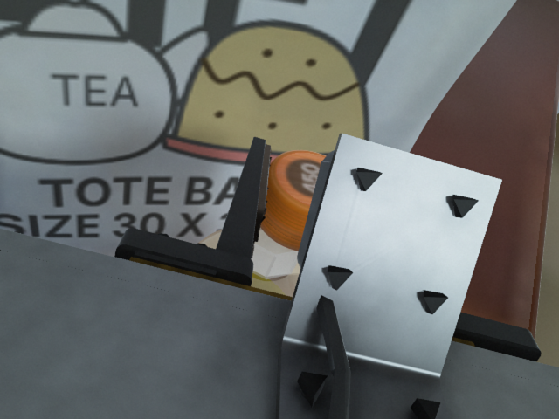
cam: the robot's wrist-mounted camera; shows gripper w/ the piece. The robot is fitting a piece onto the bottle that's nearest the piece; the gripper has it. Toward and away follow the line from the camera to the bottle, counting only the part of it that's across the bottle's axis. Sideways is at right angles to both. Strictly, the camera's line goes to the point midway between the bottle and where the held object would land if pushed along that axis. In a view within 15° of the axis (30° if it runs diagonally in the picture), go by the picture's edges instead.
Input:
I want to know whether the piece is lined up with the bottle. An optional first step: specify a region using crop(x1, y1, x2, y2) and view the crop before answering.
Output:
crop(210, 120, 390, 300)
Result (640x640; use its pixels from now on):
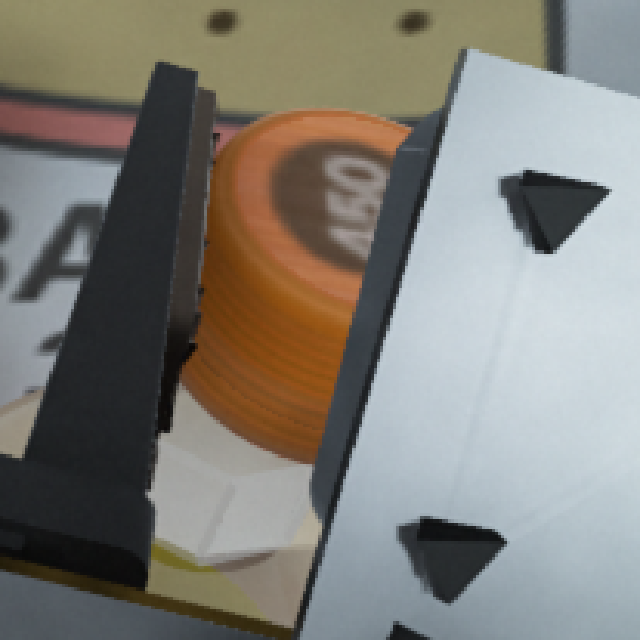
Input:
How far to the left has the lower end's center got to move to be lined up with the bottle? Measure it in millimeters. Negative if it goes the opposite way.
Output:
5.4
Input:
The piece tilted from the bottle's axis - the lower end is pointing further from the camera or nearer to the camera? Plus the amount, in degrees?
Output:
Nearer, 6°
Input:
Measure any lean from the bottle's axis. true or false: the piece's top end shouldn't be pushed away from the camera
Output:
true
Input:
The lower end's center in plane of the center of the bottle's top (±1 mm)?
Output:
No
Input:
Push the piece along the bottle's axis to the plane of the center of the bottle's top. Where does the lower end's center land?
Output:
[295, 381]
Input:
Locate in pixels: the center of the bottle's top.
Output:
[238, 378]
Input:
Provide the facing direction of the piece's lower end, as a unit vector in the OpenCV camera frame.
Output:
[-0.27, 0.67, 0.69]
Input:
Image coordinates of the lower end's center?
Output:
[312, 345]
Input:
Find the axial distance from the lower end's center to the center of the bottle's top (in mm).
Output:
6.2 mm
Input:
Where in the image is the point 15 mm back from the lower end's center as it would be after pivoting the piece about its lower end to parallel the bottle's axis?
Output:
[357, 251]
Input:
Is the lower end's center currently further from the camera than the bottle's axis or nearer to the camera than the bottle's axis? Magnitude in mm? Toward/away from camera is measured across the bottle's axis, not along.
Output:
Further, 2.7 mm
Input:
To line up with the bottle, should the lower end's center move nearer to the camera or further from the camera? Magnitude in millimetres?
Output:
Nearer, 2.7 mm
